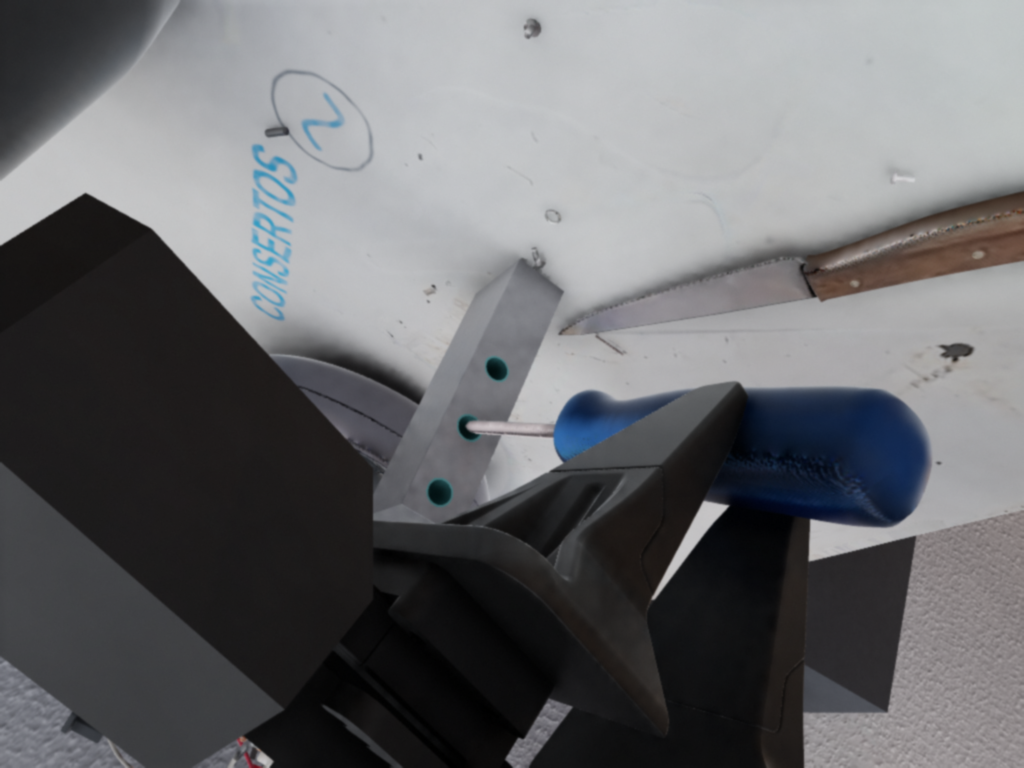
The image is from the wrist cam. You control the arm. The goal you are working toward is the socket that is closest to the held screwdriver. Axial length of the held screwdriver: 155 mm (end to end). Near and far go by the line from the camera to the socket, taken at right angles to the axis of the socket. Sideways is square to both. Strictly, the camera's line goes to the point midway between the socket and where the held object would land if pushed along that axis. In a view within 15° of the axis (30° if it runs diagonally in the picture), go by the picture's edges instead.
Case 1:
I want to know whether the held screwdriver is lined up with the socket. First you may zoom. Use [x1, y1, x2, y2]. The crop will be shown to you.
[430, 380, 530, 480]
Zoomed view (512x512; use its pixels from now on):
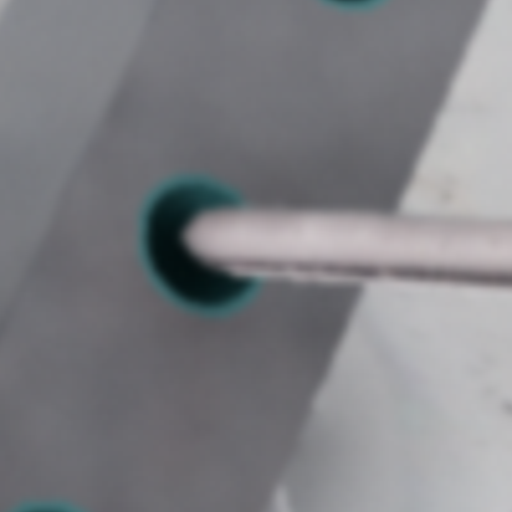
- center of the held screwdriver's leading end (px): (186, 237)
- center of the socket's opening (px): (203, 244)
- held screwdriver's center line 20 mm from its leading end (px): (331, 248)
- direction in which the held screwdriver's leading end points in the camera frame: [-0.50, 0.02, 0.86]
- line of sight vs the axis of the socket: 30 degrees
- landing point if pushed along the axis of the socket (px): (172, 243)
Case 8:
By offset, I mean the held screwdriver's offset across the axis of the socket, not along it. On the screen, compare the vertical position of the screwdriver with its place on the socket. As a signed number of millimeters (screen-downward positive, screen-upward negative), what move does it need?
+0.9 mm
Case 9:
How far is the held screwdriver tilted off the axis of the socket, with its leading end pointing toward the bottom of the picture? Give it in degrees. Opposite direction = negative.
-13
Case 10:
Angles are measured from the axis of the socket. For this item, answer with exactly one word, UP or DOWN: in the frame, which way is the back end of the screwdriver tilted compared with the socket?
DOWN
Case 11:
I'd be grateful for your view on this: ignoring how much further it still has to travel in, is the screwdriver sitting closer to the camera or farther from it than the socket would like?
closer
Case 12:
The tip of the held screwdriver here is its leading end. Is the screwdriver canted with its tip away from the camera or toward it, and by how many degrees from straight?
Tip away from the camera, 6°
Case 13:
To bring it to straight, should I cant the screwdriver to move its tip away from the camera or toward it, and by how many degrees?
Tip toward the camera, 6°
